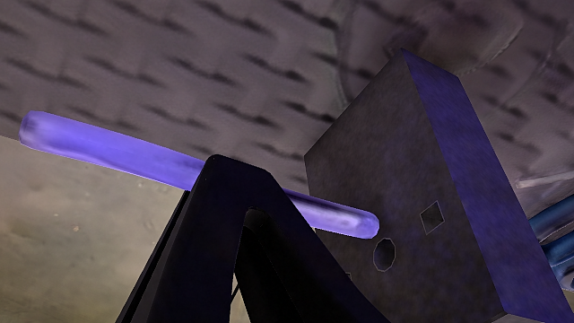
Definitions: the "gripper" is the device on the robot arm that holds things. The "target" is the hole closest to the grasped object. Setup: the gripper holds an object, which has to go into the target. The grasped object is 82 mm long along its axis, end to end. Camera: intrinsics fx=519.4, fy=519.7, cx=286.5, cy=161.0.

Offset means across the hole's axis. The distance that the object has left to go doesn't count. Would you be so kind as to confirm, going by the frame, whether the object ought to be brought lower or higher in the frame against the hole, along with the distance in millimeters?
Lower, 6 mm
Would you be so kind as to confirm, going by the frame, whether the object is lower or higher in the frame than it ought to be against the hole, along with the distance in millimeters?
Higher, 6 mm
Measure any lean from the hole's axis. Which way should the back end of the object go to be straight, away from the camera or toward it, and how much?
Away from the camera, 4.4 degrees.
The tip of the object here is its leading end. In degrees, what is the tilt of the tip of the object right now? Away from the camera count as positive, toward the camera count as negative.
+4.4°
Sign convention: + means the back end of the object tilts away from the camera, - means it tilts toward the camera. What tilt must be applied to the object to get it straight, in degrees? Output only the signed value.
+4.4
